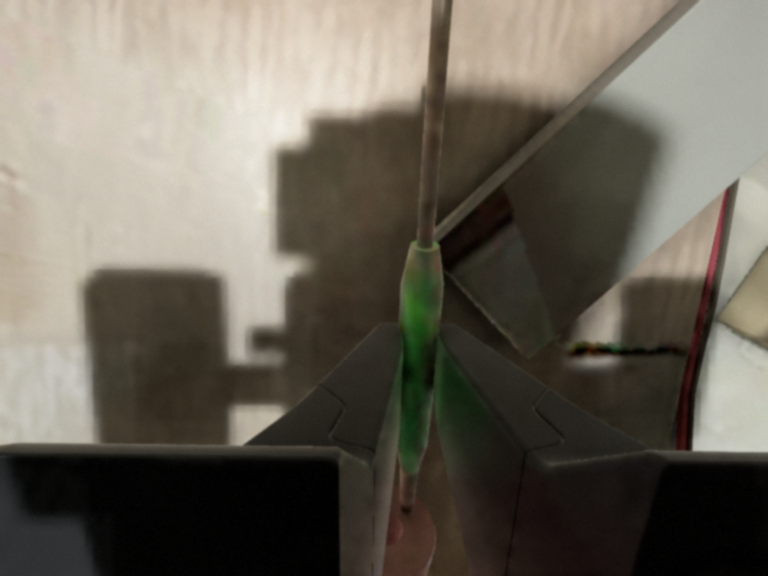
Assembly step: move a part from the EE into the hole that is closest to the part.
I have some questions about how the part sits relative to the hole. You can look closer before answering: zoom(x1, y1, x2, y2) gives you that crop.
zoom(330, 396, 510, 576)
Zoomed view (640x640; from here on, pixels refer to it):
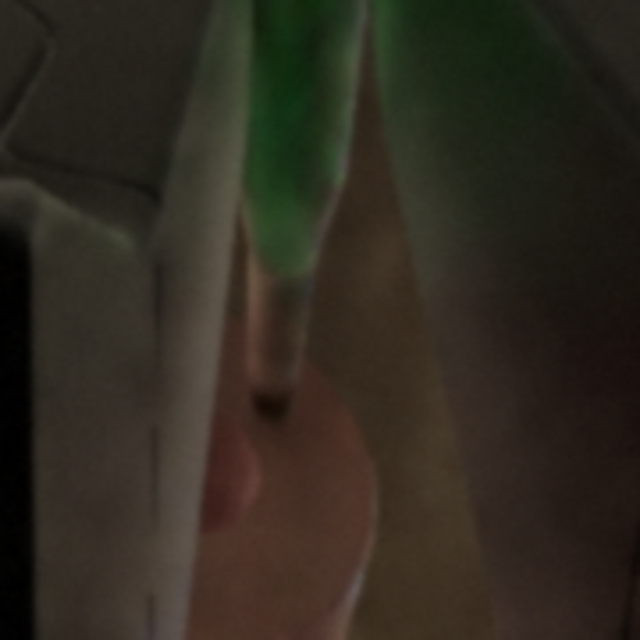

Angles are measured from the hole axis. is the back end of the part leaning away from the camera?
no

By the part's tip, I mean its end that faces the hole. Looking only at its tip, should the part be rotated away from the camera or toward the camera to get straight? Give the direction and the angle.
Toward the camera, 2°

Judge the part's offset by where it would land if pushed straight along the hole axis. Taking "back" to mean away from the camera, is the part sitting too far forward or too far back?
too far back

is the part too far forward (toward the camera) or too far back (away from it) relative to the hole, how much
too far back, 5 mm

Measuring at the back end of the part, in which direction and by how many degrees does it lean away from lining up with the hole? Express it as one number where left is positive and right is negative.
+7°
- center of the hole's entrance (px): (182, 464)
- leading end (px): (270, 406)
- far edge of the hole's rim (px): (199, 401)
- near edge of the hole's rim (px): (165, 531)
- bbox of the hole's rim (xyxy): [106, 399, 258, 534]
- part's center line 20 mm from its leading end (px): (285, 193)
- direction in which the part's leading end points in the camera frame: [-0.03, 0.87, 0.49]
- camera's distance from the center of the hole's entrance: 13.8 cm
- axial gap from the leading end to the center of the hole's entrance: 1 mm
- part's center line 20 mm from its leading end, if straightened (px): (324, 194)
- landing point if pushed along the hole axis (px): (267, 418)
